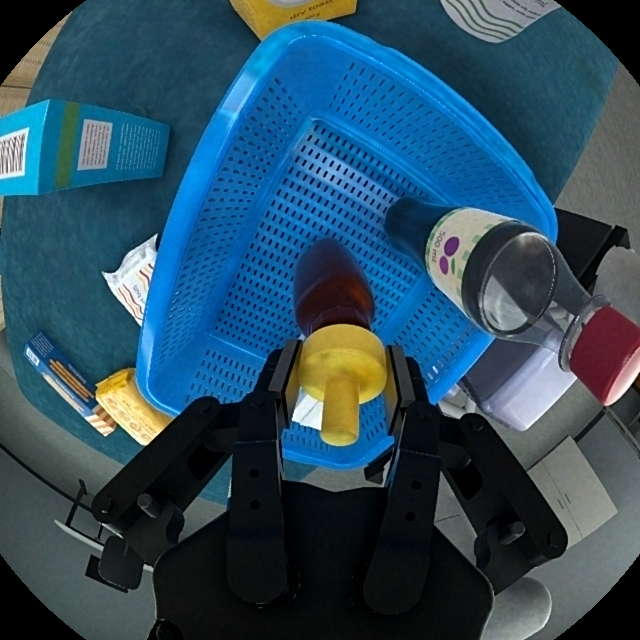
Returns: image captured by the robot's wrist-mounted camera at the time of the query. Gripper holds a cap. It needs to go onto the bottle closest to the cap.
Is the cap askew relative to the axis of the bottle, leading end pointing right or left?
Right
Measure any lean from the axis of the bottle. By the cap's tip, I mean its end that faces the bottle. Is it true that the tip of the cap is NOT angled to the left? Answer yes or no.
yes
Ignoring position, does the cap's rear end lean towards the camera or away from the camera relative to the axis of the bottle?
Away
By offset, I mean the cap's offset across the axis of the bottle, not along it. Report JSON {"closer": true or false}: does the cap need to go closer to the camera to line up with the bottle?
{"closer": false}
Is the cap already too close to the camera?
Yes
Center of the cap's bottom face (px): [343, 355]
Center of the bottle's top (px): [342, 343]
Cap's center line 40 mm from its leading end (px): [339, 428]
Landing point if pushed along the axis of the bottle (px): [340, 339]
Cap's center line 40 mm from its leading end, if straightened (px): [355, 418]
